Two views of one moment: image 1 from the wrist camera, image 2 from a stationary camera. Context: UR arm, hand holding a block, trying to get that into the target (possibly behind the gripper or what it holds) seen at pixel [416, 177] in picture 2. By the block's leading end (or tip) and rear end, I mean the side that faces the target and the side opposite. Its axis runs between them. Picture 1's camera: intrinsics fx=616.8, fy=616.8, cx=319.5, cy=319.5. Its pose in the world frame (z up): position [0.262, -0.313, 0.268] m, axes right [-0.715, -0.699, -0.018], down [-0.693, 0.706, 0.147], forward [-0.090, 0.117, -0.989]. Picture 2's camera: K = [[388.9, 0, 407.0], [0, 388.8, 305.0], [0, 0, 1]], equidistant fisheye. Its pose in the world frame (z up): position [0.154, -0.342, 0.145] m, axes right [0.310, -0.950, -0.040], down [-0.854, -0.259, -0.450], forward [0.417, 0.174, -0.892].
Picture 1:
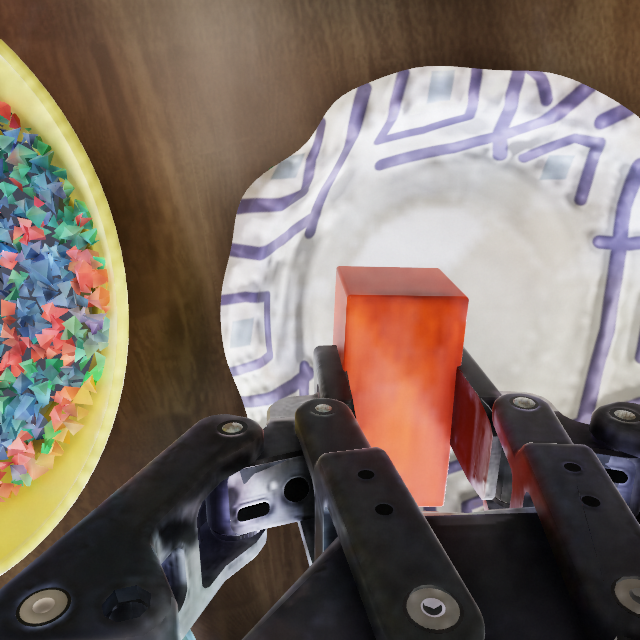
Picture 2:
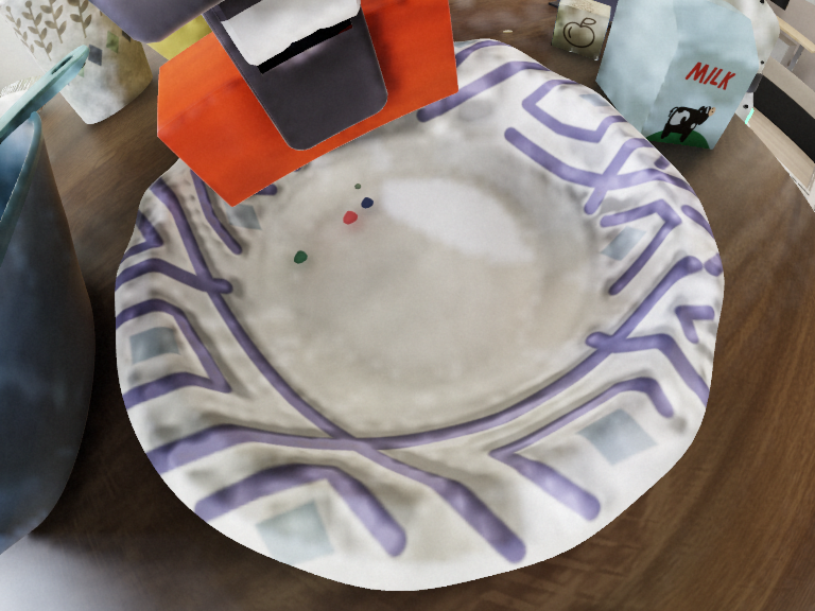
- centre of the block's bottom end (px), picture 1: (380, 364)
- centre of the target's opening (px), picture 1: (463, 319)
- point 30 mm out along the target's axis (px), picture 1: (488, 336)
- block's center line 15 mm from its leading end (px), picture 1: (390, 386)
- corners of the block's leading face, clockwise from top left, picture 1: (335, 265), (440, 266), (420, 451), (327, 452)
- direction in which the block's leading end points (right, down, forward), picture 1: [-0.07, -0.33, 0.94]
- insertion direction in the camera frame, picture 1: [0.02, -0.15, 0.99]
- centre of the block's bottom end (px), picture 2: (325, 110)
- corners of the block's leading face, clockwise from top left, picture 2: (216, 136), (407, 39), (460, 93), (232, 209)
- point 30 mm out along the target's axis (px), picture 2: (412, 59)
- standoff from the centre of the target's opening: 8.4 mm
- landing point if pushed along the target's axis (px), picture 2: (331, 136)
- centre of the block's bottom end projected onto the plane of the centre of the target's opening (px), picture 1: (378, 358)
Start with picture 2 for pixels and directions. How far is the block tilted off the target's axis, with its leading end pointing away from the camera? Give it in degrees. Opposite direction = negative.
8
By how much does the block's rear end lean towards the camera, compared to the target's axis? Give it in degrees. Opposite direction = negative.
8
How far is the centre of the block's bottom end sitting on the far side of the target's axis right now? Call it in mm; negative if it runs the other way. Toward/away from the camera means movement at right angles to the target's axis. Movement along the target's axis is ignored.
20.6
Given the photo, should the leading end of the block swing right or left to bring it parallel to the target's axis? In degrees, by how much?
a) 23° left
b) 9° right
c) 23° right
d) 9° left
d
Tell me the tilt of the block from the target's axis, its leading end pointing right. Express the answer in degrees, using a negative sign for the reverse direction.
9
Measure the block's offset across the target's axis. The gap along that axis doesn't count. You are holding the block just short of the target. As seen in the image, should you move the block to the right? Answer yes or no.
Yes
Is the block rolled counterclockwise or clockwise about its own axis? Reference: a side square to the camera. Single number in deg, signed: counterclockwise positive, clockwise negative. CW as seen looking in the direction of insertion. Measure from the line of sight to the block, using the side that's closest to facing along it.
1
